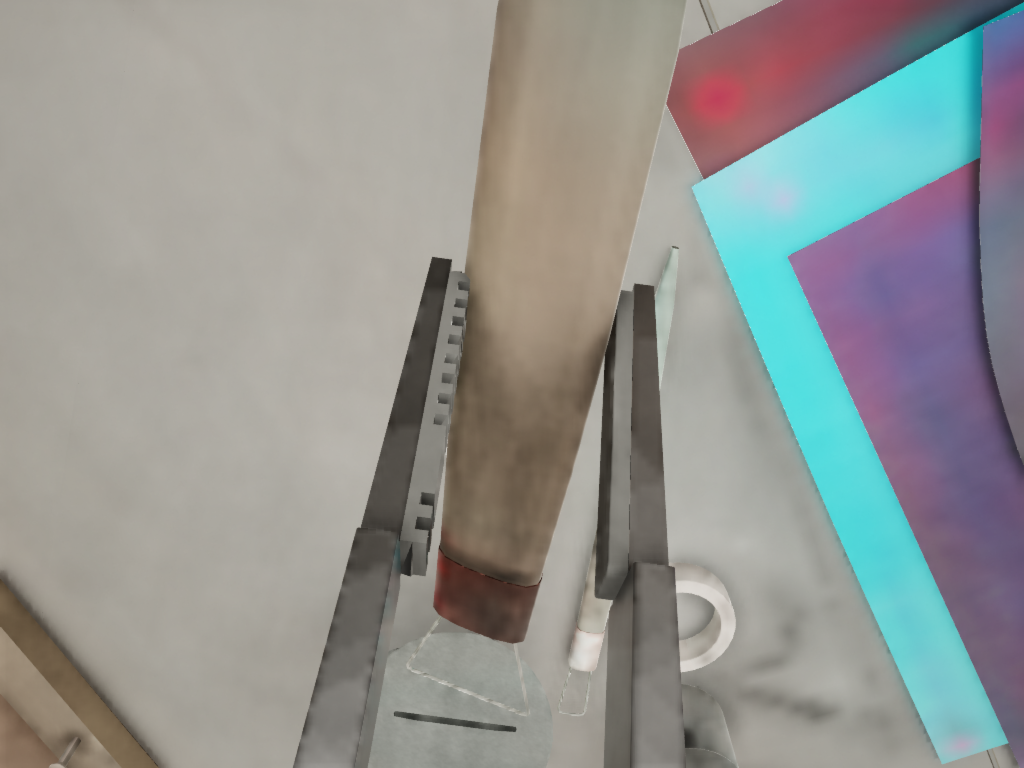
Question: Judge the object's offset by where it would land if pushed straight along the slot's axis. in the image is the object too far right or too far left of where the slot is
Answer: too far right
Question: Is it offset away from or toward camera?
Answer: Toward
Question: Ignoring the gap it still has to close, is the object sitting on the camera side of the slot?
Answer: Yes
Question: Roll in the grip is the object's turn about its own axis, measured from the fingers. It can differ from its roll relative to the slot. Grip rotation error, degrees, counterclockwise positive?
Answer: -15°
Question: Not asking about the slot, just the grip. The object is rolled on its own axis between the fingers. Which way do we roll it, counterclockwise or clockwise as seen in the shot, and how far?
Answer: Counterclockwise, 15°
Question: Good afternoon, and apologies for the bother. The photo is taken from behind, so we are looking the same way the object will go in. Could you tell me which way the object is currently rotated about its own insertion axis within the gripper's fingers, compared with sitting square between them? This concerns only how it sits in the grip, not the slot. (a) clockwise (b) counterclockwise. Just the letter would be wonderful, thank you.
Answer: a
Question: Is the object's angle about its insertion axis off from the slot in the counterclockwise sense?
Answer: No.
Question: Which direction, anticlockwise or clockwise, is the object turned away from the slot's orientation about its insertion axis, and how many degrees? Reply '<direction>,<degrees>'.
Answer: clockwise,15
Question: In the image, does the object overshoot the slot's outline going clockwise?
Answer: Yes.
